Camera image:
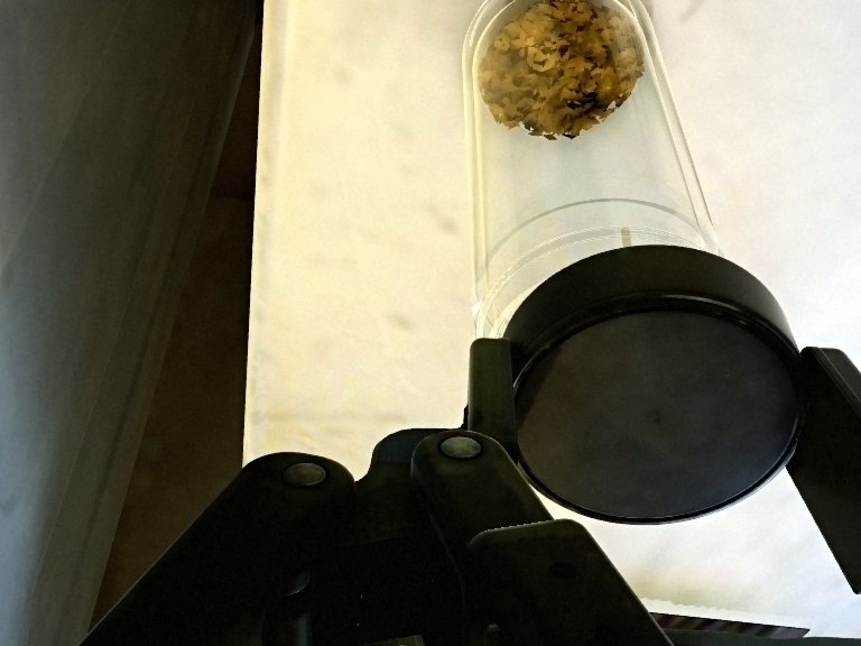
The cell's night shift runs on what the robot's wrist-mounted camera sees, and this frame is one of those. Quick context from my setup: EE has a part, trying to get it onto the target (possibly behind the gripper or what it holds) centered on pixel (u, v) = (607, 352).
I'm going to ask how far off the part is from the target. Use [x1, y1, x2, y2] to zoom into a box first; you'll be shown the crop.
[290, 130, 790, 630]
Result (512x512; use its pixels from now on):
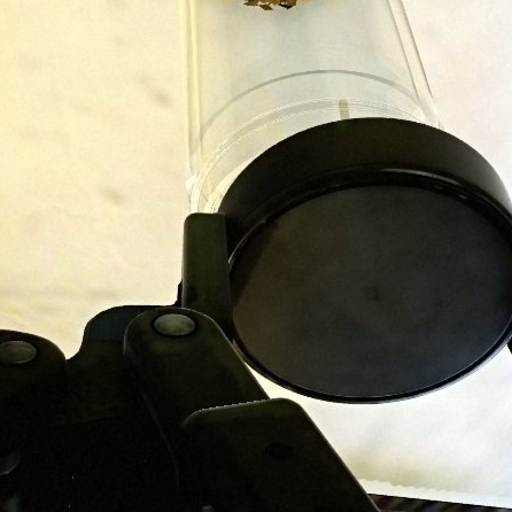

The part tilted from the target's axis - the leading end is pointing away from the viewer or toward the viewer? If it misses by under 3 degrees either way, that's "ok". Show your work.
If it were straight, the part would be seen about 49° from end-on
It's seen about 39° from end-on
Its back end leans 49 - 39 = 10° toward the viewer, so its leading end points away from the viewer
So: Away

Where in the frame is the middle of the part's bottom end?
(360, 242)

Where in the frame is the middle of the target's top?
(324, 227)

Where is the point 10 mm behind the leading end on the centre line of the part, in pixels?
(367, 281)

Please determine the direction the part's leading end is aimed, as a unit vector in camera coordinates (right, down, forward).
[0.05, -0.59, 0.81]

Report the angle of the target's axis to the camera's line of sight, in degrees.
48 degrees

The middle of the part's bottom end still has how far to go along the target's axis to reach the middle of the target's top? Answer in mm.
4.7 mm

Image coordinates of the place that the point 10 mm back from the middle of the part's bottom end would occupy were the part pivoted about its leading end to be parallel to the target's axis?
(368, 288)
